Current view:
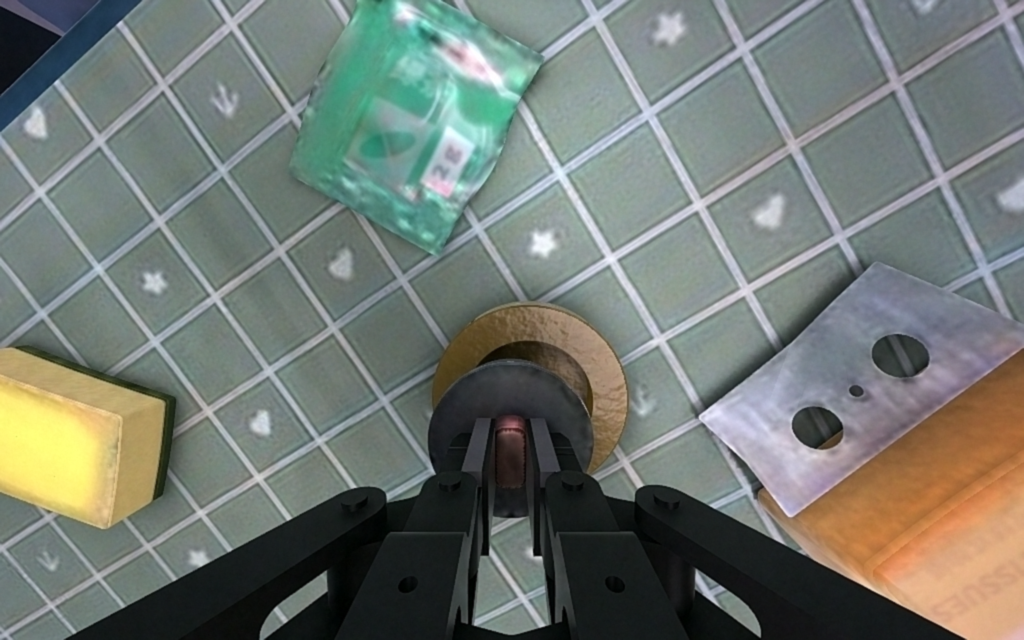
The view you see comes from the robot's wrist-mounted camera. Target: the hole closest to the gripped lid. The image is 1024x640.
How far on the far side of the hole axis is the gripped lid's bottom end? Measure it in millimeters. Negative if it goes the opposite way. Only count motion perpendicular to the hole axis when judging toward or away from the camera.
-0.6
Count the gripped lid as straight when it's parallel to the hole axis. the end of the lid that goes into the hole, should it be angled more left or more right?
right
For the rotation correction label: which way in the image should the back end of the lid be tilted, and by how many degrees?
Left, 3.5°
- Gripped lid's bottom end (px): [510, 422]
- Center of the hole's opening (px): [528, 403]
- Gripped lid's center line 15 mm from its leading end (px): [510, 441]
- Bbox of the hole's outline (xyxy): [465, 340, 593, 462]
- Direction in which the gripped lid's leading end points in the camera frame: [0.00, -0.16, 0.99]
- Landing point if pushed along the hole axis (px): [514, 400]
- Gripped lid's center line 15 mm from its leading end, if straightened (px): [508, 440]
